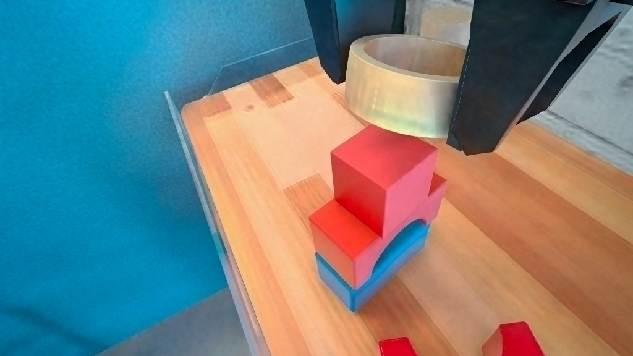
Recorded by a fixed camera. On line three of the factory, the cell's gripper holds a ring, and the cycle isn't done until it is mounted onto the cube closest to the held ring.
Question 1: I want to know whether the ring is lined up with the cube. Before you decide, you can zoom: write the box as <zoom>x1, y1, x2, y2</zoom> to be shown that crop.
<zoom>240, 30, 530, 320</zoom>
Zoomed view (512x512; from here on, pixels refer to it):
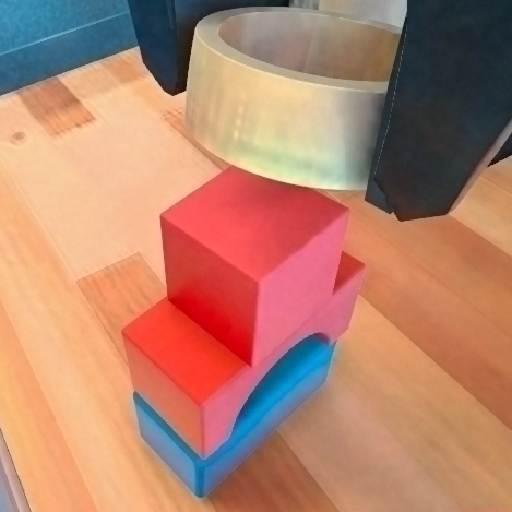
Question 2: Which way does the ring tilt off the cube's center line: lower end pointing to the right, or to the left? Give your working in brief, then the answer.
Lower end at [300, 129]
10 mm back along its center line: [316, 71]
If it were straight, that would be at [306, 76]
The difference has a component of 9.9 px to the right
At about 6.48 px/mm, that's 9.9 / 6.48 = 1.5 mm
Its back end leans asin(1.5 / 10) = 9° that way, so its lower end points to the left
Answer: Left
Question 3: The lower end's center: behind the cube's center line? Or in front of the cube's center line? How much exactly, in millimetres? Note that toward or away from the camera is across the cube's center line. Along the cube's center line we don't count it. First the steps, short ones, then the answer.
Lower end at [300, 129], cube at [252, 209]
Gap along the axis ≈ 24.8 mm
Pushed straight on, it lands at [289, 231]
Its miss has a component of 19.9 px toward the viewer
Scale that way ≈ 3.24 px/mm
Offset = 19.9 / 3.24 = 6.1 mm
Answer: In front, 6.1 mm
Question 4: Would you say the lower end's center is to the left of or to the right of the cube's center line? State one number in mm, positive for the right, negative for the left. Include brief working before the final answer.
Lower end at [300, 129], cube at [252, 209]
Gap along the axis ≈ 24.8 mm
Pushed straight on, it lands at [289, 231]
Its miss has a component of 38.1 px to the right
Scale that way ≈ 4.88 px/mm
Offset = 38.1 / 4.88 = 7.8 mm
Answer: 7.8
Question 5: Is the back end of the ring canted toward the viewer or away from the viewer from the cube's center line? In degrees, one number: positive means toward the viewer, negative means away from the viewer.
-11
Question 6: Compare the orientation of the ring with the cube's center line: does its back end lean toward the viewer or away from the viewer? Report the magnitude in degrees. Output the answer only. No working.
Away, 11 degrees
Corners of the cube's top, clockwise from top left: [157, 213], [247, 152], [353, 206], [259, 283]
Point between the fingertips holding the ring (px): [309, 117]
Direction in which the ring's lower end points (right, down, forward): [-0.07, 0.78, 0.62]
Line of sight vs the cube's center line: 48 degrees
